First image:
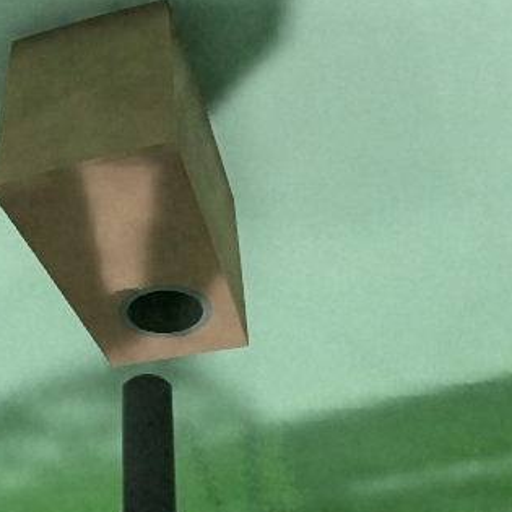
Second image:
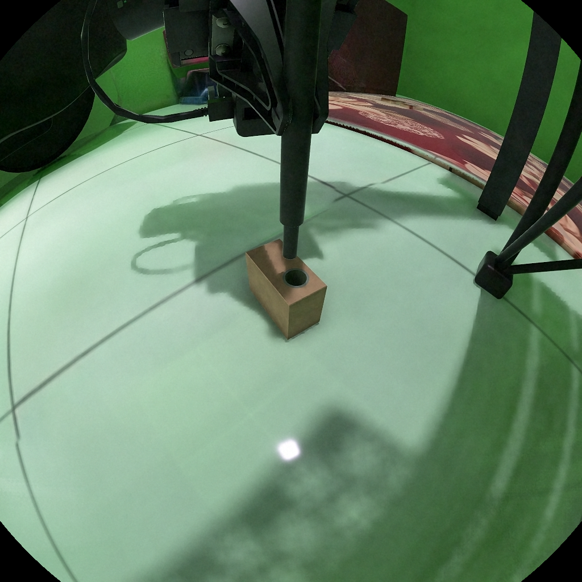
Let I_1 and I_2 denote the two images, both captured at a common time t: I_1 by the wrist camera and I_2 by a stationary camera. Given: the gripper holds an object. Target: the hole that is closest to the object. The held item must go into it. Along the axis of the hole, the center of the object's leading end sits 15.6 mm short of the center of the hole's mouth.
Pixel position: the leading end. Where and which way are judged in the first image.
(146, 384)

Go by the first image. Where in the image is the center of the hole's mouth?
(165, 312)

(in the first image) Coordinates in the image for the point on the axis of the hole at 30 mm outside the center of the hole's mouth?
(170, 477)

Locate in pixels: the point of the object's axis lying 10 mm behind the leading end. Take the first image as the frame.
(148, 443)

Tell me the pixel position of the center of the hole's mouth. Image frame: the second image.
(295, 277)

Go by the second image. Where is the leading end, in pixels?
(289, 255)

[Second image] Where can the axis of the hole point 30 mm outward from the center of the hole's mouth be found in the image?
(298, 236)

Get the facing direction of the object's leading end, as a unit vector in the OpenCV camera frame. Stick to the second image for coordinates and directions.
[-0.04, 0.64, 0.77]

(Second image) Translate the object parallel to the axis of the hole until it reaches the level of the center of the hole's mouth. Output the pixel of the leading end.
(288, 275)

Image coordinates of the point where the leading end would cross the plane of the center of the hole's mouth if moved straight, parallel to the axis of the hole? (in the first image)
(145, 302)

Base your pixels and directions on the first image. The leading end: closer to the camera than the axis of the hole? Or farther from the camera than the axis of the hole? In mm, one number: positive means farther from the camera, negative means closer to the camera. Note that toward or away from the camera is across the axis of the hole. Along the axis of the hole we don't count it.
-3.0

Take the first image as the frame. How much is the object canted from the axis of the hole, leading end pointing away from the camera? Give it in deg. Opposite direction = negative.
0

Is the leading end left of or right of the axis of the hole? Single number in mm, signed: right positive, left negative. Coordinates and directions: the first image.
-3.2

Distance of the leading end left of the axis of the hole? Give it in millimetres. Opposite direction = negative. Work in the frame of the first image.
3.2

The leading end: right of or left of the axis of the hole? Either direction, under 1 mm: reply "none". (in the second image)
Left
